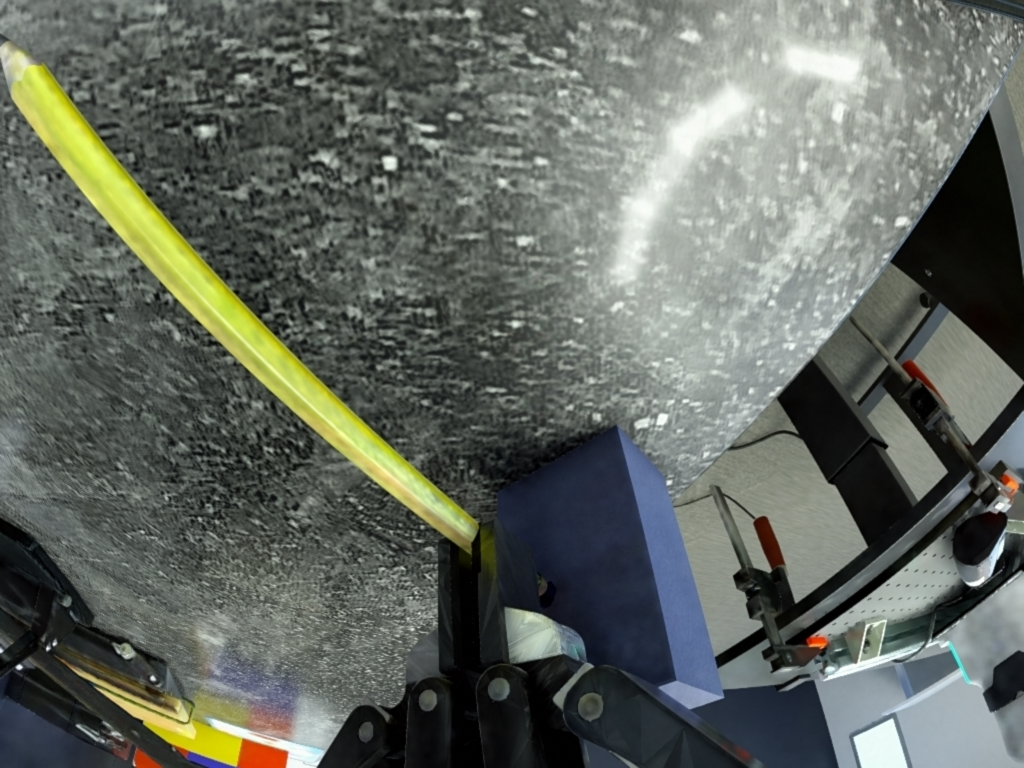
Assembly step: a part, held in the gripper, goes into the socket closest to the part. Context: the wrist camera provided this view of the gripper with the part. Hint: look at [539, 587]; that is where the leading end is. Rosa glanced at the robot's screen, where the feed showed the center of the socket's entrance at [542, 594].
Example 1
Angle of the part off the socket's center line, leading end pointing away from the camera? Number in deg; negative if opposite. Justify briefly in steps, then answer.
Leading end at [539, 587]
50 mm back along its center line: [443, 514]
If it were straight, that would be at [418, 515]
The difference has a component of 18.0 px nearer to the camera
At about 2.09 px/mm, that's 18.0 / 2.09 = 8.6 mm
Its tail end leans asin(8.6 / 50) = 10° that way, so its leading end points further from the camera
Answer: 10
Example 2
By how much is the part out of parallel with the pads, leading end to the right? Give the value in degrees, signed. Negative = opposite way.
0
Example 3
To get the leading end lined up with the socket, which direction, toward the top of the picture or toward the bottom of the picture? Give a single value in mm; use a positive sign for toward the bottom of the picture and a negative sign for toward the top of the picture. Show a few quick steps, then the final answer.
Leading end at [539, 587], socket at [542, 594]
Gap along the axis ≈ 3.7 mm
Pushed straight in, it lands at [546, 591]
Its miss has a component of 4.5 px toward the top of the picture
Scale that way ≈ 3.12 px/mm
Offset = 4.5 / 3.12 = 1.4 mm
Answer: 1.4
